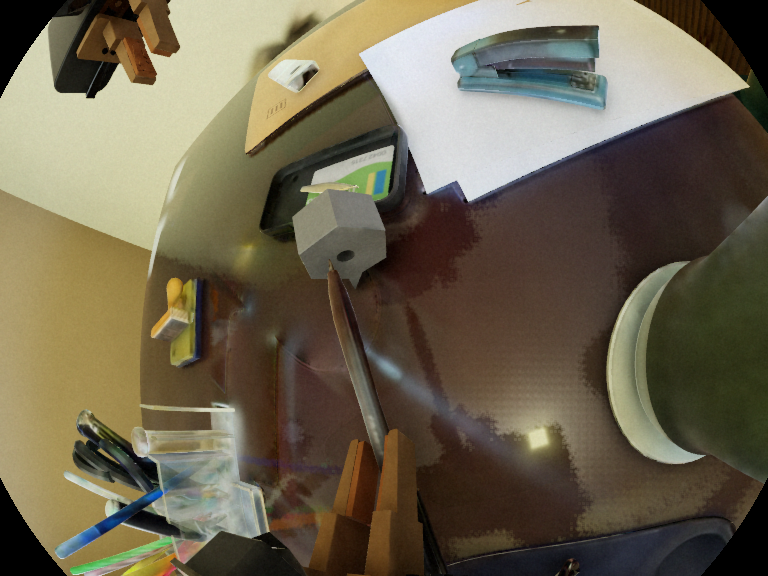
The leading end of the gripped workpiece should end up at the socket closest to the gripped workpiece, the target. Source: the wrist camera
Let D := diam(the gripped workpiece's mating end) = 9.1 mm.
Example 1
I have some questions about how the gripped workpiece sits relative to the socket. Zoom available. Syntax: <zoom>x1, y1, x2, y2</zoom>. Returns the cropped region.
<zoom>290, 210, 390, 310</zoom>
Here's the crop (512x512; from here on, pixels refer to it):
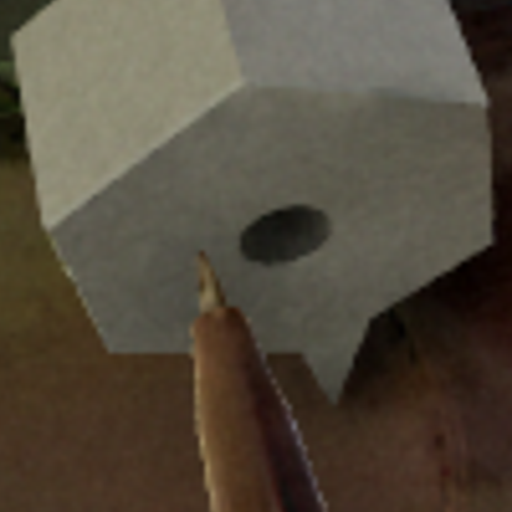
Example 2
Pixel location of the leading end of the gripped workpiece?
(200, 253)
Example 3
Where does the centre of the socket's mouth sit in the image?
(285, 235)
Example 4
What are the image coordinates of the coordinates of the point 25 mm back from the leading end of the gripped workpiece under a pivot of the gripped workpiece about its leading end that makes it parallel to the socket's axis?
(255, 467)
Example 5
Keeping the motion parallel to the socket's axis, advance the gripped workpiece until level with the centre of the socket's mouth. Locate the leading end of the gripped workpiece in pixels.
(196, 235)
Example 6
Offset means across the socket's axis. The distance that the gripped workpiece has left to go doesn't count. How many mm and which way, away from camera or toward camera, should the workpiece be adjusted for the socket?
4 mm away from the camera.
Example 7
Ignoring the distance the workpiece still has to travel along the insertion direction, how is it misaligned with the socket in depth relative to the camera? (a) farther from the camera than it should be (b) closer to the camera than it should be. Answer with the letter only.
b
